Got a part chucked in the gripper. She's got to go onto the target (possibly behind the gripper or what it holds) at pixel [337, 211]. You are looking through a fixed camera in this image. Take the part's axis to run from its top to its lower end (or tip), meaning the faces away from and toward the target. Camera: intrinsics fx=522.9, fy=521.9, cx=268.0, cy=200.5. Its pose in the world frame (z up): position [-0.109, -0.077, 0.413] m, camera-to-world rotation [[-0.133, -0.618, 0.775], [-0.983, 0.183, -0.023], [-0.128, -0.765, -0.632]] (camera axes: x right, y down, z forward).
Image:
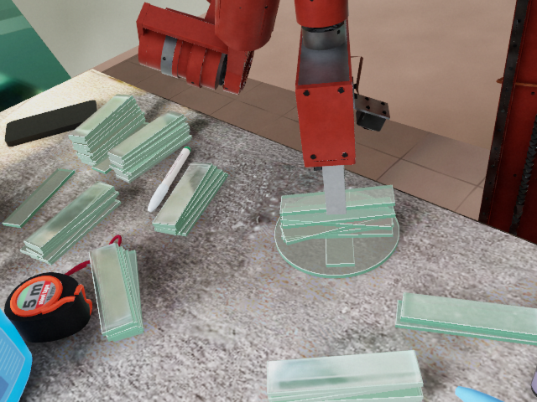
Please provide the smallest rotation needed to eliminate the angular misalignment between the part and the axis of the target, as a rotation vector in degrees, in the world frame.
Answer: [4, -1, 0]
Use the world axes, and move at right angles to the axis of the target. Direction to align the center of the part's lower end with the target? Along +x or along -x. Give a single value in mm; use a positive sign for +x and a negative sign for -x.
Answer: +0.1
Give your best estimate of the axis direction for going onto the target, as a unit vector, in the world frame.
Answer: [0.00, 0.00, -1.00]
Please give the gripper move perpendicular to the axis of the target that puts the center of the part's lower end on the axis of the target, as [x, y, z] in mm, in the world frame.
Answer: [0.1, 0.0, 0.0]
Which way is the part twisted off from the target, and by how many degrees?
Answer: Clockwise, 6.0°
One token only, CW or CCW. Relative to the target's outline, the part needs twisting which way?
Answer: CCW
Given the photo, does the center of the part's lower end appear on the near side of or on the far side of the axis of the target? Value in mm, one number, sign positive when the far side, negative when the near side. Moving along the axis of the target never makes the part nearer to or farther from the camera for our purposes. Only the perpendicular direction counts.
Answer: -0.1
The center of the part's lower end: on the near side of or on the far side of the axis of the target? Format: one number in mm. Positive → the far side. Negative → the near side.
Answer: -0.1
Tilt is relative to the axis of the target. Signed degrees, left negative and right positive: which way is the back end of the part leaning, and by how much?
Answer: -4.1°
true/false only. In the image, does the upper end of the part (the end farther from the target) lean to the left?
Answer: true
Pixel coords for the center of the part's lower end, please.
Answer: (336, 202)
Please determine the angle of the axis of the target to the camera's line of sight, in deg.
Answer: 48.9°
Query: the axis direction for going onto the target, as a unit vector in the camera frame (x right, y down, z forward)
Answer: [0.13, 0.76, 0.63]
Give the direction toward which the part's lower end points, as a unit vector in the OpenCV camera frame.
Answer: [0.20, 0.76, 0.62]
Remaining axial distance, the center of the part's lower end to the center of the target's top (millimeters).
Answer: 13.0 mm
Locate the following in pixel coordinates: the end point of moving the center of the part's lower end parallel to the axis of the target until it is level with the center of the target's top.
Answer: (337, 211)
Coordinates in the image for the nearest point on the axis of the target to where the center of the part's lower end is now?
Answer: (336, 201)
